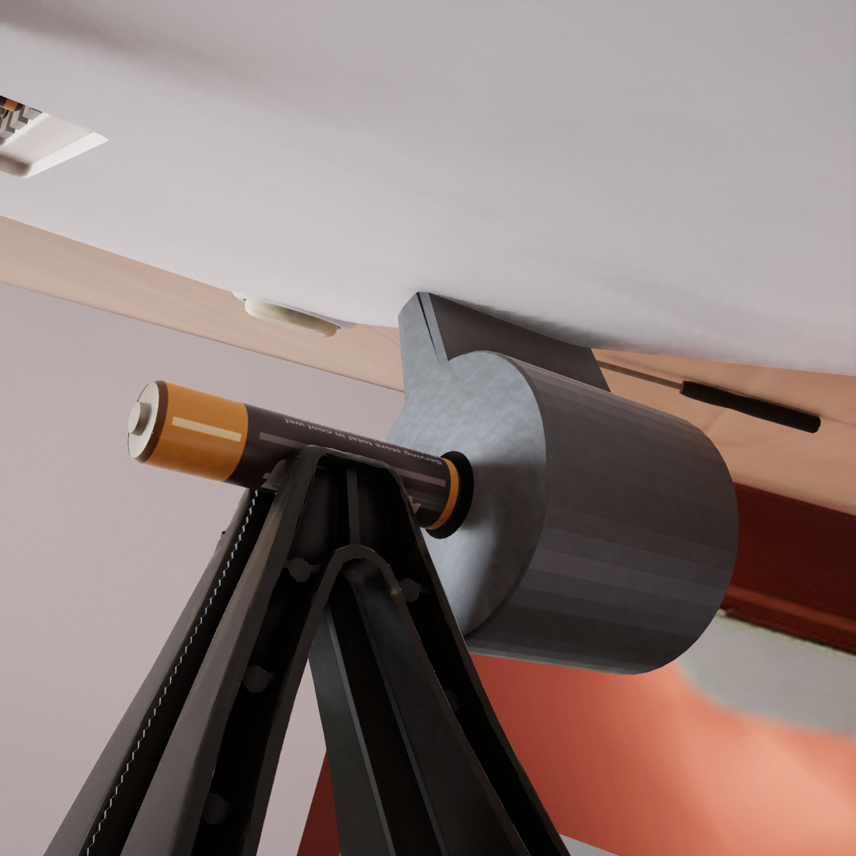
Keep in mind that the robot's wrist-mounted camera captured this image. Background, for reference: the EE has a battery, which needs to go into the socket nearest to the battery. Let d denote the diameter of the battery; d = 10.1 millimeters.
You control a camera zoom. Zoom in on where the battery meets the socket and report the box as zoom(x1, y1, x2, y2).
zoom(170, 320, 560, 710)
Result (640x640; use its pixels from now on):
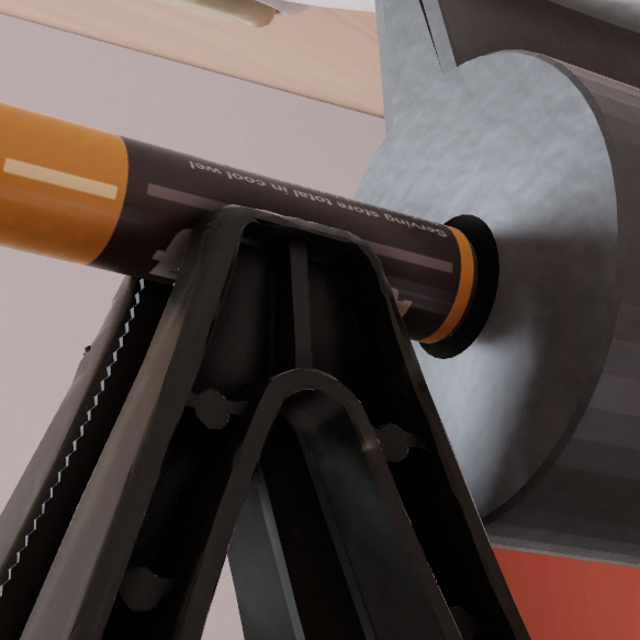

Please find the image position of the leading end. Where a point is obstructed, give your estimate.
(446,286)

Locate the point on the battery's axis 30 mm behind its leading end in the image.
(129,206)

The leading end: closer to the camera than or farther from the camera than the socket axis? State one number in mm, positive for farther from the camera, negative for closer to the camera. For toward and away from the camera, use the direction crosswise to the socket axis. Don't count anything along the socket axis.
-3

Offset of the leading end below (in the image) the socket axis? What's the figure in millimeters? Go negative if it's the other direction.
0

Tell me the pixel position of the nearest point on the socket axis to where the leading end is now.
(426,279)

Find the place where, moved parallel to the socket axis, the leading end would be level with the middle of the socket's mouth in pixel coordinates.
(473,293)

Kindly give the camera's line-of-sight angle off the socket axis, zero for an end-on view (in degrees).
55°

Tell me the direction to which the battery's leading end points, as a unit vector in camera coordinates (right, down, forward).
[0.81, 0.24, 0.54]
